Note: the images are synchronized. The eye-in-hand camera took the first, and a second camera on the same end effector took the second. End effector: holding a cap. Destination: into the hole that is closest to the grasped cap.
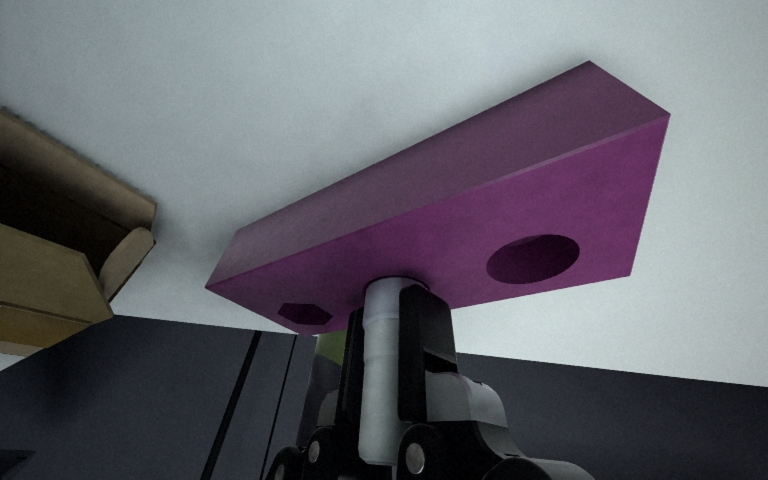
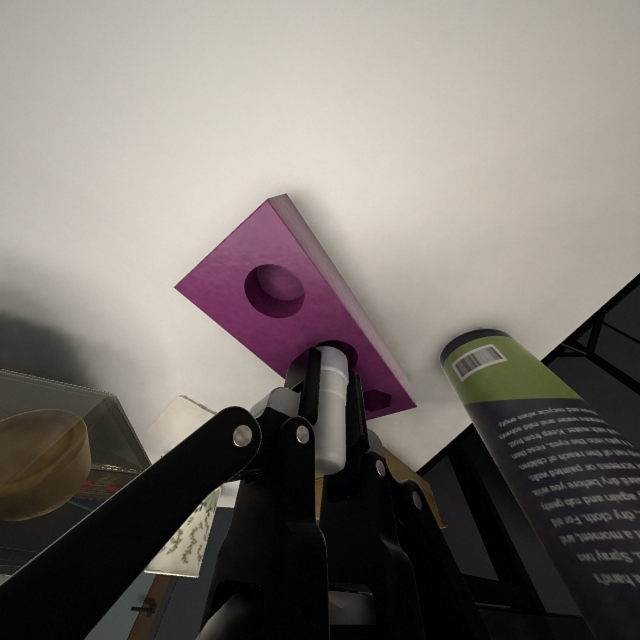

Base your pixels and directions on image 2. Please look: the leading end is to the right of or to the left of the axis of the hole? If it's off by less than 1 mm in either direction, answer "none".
Left
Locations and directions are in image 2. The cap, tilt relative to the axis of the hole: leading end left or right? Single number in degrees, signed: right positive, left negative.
0
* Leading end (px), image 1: (397, 293)
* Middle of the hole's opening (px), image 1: (396, 293)
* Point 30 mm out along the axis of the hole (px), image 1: (394, 371)
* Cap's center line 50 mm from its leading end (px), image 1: (392, 457)
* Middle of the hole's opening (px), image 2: (333, 358)
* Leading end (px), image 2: (325, 361)
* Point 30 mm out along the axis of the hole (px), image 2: (333, 406)
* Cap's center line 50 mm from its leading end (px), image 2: (320, 463)
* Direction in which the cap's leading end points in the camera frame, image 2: [0.07, -0.60, 0.80]
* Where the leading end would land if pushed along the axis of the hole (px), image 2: (325, 358)
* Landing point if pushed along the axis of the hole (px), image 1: (397, 288)
